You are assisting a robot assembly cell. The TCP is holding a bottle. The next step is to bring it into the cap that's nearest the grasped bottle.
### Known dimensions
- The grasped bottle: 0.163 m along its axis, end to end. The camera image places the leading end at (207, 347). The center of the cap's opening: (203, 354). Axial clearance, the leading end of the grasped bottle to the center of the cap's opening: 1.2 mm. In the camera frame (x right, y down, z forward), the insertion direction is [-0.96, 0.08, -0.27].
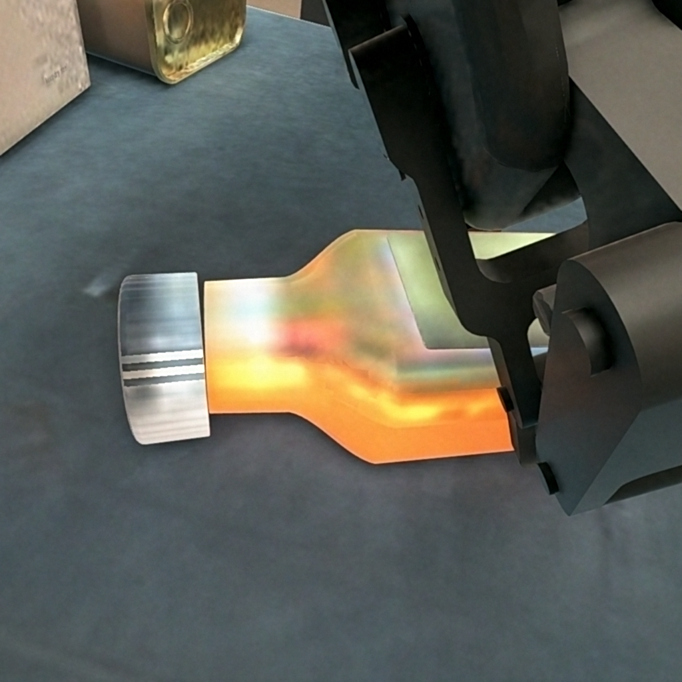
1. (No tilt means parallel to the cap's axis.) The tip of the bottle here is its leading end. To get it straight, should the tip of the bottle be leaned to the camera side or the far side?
Lean it 2° to the camera side.
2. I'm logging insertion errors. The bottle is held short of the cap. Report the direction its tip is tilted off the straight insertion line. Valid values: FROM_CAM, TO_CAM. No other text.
FROM_CAM
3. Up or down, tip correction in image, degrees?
Down 3°
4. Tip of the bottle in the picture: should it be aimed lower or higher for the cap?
lower
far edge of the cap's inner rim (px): (203, 353)
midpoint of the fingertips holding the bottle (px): (507, 342)
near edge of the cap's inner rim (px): (202, 354)
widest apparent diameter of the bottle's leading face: 131 px
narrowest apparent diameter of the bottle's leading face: 5 px
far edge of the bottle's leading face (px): (209, 347)
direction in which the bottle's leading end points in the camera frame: [-0.97, 0.03, -0.23]
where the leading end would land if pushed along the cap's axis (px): (202, 347)
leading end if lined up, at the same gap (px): (208, 353)
